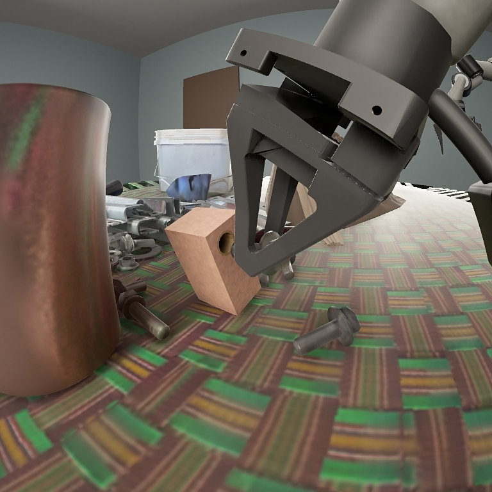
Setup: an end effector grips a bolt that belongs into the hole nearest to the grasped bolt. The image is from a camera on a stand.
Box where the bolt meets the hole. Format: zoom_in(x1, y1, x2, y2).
zoom_in(180, 200, 280, 300)
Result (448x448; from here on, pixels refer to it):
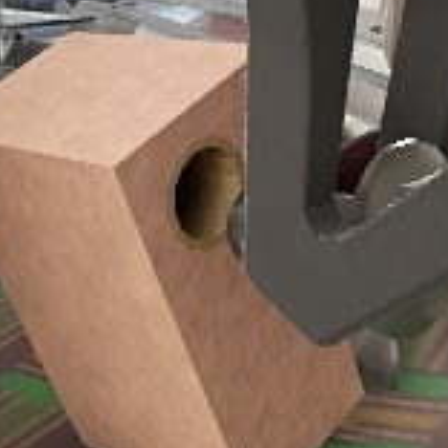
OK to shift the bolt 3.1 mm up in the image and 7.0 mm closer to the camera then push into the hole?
No. Swing the bolt's back end 5° down in the image, pivoting on its leading end. Then make that move, and push it straight in.
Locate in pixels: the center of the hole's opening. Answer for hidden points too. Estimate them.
(208, 193)
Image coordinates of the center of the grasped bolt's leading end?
(244, 224)
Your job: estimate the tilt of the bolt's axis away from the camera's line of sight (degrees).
49°
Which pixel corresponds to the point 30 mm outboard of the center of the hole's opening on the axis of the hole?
(393, 231)
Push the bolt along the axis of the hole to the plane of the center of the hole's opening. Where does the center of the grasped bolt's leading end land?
(236, 222)
